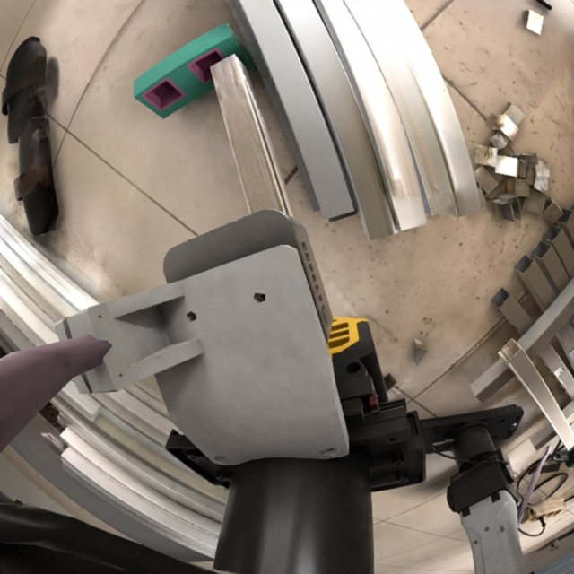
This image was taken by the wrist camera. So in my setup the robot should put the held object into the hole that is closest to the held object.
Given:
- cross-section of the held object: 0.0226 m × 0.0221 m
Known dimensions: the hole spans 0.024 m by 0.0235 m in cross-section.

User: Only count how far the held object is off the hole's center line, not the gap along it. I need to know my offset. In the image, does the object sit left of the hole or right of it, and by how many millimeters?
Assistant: Right of it, 13.8 mm

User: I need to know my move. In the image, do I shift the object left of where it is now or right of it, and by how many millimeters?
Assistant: Left of it, 13.8 mm

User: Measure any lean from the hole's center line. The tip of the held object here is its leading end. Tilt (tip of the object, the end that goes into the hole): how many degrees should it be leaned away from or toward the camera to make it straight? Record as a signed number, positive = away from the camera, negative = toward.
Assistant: 7°
